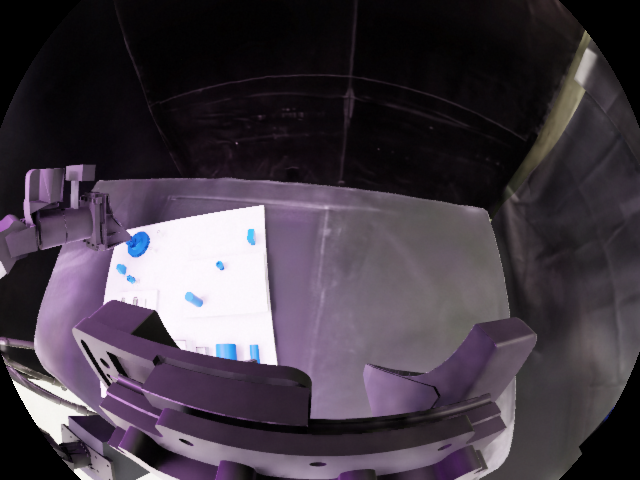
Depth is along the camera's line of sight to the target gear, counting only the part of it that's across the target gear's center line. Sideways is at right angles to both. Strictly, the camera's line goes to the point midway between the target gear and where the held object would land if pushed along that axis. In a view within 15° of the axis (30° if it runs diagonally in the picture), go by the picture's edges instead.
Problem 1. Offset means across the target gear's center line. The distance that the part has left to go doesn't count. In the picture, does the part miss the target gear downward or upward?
It misses downward in the picture.
